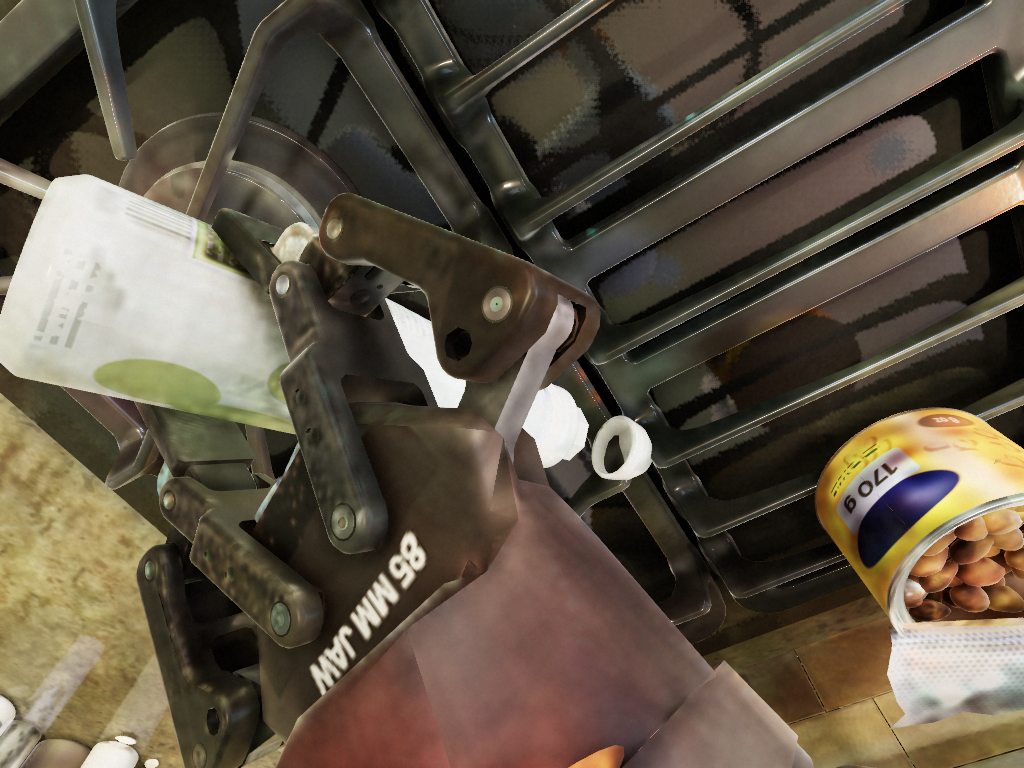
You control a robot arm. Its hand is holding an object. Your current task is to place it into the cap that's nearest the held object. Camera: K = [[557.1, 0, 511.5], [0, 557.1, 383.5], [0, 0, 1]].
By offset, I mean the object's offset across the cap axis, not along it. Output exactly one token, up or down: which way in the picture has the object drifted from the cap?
down
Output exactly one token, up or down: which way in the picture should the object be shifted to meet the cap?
up
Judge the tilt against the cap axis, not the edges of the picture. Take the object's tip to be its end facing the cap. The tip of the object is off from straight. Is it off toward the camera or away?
away
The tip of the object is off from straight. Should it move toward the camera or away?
toward
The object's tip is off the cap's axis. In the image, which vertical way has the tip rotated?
Up
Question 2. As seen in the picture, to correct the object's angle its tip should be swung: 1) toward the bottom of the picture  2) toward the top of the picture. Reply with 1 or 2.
1
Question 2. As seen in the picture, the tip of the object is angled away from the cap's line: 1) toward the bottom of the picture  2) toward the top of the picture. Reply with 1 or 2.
2
